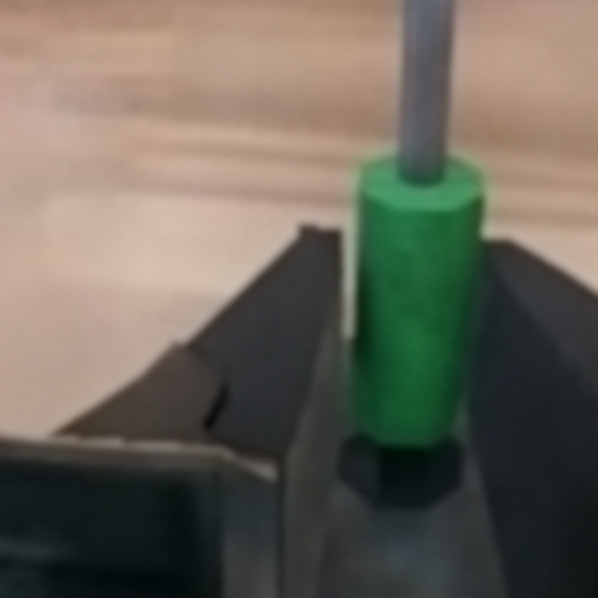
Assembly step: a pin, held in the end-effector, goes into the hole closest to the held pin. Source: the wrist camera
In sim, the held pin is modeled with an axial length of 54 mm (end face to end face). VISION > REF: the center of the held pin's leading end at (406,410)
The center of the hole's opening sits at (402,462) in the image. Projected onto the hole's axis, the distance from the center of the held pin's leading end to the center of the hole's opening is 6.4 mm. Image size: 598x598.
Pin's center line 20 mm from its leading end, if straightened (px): (413,279)
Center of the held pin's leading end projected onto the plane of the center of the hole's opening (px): (403,445)

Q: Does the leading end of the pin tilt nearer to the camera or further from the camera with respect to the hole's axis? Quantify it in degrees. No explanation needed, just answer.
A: Nearer, 7 deg

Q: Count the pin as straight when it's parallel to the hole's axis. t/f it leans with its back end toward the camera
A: false

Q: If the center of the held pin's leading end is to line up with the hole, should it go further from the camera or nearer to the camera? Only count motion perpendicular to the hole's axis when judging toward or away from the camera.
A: Nearer
